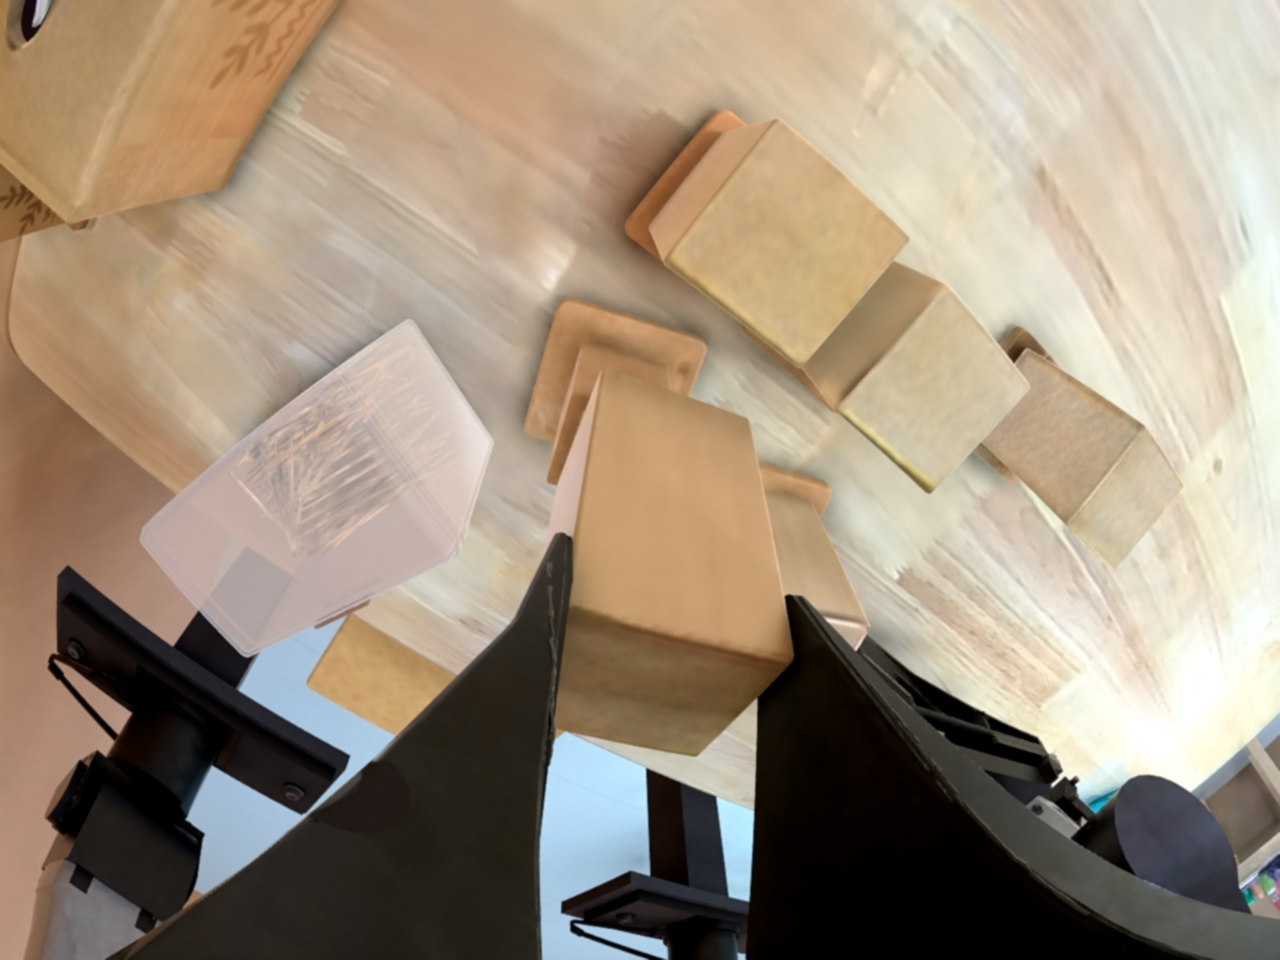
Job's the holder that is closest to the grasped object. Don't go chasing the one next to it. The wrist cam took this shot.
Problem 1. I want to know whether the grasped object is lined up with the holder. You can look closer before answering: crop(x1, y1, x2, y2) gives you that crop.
crop(420, 340, 890, 810)
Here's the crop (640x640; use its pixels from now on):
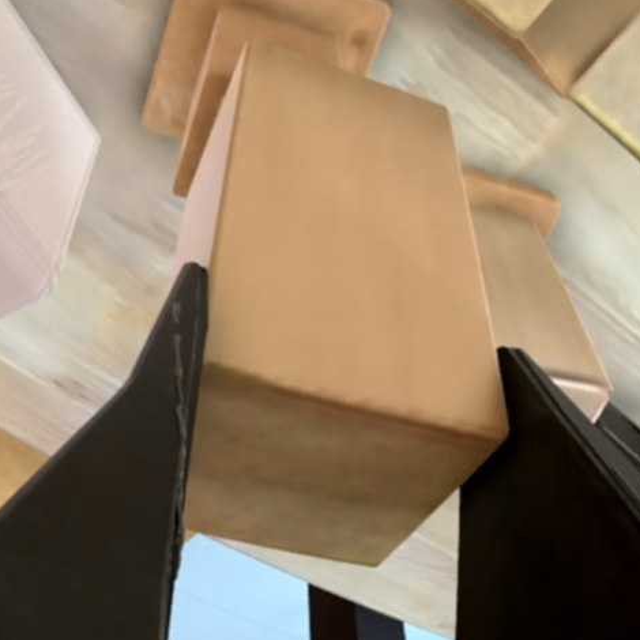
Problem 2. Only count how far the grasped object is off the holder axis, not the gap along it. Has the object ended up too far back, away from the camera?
No
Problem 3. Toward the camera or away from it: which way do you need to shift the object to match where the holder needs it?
Away
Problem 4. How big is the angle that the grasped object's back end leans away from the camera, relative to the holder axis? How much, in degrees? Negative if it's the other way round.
9
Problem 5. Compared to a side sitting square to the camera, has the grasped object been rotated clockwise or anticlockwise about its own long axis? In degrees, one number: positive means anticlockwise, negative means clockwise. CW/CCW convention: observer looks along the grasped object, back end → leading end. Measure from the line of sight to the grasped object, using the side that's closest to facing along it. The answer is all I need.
-20
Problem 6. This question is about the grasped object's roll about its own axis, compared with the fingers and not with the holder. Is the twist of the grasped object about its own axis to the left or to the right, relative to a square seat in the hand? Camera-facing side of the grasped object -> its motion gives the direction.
Right
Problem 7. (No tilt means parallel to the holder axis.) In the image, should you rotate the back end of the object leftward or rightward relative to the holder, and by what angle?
Rightward, 3°
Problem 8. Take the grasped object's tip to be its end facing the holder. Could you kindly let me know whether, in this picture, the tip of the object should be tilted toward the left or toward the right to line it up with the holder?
The tip should be tilted toward the left.
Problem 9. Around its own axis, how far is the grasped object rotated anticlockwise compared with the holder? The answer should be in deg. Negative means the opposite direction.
-3
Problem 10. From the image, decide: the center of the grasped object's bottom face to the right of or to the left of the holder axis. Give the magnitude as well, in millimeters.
11.2 mm right
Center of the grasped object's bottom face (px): (312, 154)
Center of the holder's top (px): (259, 155)
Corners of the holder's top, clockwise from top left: (206, 69), (353, 111), (306, 232), (169, 196)
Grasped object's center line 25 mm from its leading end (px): (310, 235)
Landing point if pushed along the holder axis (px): (311, 141)
